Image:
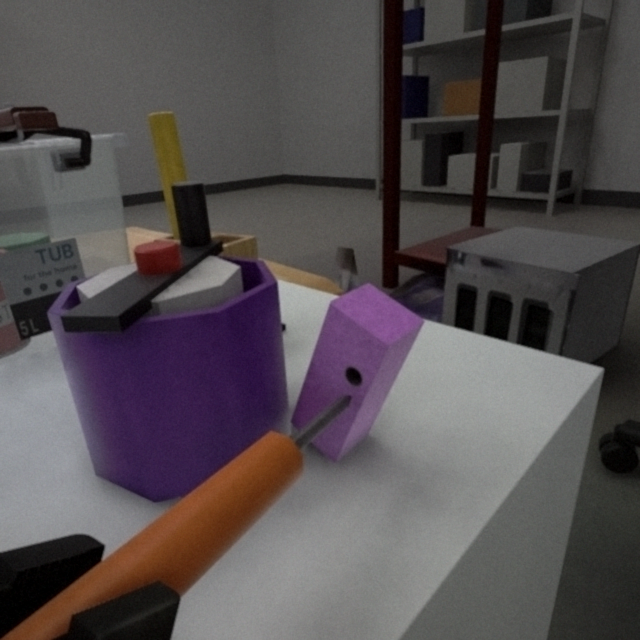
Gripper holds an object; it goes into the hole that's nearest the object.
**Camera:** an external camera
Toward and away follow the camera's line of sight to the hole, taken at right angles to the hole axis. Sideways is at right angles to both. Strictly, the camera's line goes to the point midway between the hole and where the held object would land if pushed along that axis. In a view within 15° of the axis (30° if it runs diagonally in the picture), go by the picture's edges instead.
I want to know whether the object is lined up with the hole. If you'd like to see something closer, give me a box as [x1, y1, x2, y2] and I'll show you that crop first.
[290, 340, 390, 440]
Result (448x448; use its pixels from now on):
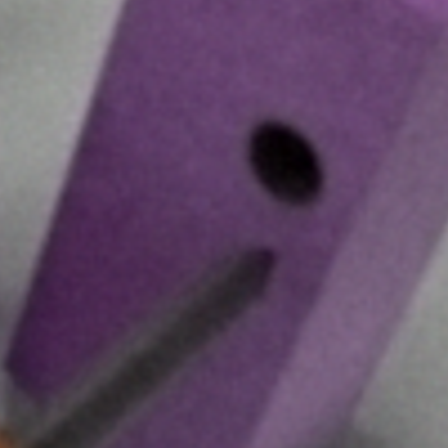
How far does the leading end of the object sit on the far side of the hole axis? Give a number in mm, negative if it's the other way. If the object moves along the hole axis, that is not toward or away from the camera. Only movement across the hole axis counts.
+6
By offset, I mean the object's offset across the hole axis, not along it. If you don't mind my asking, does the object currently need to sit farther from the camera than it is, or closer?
closer
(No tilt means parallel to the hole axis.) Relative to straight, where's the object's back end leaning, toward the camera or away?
It's leaning toward the camera.
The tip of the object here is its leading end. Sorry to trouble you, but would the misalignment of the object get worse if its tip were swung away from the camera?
Yes
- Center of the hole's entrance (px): (284, 163)
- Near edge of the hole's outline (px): (309, 145)
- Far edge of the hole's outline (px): (260, 181)
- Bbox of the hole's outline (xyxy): [249, 122, 321, 204]
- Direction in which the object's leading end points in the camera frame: [0.50, -0.26, 0.82]
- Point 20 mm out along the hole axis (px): (132, 269)
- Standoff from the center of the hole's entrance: 2 mm
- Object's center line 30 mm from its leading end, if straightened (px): (31, 429)
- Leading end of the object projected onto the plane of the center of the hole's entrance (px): (279, 246)
